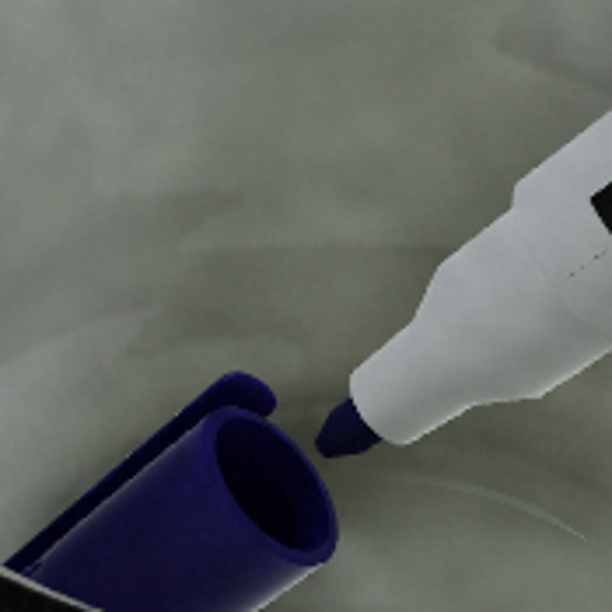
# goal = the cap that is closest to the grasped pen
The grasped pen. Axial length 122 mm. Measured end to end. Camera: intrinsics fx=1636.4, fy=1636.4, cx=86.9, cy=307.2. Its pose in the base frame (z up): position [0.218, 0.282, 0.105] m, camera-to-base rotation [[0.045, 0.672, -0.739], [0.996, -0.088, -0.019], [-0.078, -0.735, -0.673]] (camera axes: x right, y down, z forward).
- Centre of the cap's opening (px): [273, 483]
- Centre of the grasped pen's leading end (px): [320, 450]
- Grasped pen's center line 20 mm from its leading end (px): [499, 323]
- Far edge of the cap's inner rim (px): [303, 460]
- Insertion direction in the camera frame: [-0.63, 0.58, 0.52]
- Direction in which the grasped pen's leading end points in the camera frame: [-0.59, 0.53, 0.61]

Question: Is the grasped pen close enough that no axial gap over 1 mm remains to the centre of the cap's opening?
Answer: No
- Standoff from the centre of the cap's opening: 5.4 mm
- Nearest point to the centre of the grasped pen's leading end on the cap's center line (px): [317, 448]

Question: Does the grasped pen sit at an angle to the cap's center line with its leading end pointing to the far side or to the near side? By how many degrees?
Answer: Far side, 6°

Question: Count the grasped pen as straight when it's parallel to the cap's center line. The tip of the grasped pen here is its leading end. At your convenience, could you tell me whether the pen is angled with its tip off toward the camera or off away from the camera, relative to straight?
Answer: Away

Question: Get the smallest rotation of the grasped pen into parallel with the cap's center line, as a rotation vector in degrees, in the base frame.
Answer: [-3, -4, 4]

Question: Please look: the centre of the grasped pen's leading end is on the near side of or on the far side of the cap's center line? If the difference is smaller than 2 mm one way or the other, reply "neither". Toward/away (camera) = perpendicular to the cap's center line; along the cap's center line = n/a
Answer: neither

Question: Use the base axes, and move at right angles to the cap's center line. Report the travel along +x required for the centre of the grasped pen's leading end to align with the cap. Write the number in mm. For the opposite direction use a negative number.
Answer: -0.1
